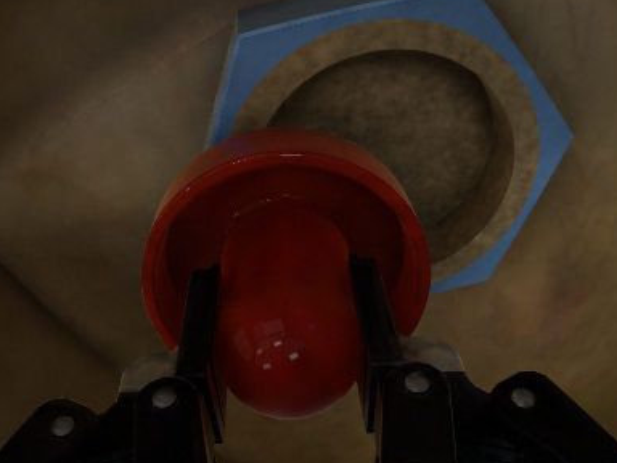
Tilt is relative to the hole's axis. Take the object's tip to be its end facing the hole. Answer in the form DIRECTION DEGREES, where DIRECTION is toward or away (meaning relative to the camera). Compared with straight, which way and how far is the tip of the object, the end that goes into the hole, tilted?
away 10

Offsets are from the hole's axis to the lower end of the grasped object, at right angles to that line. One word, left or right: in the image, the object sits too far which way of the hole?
left

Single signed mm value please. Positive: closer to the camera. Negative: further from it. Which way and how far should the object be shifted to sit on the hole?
10.6

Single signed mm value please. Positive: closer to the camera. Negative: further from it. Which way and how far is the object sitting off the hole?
-10.6

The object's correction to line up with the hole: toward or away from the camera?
Toward
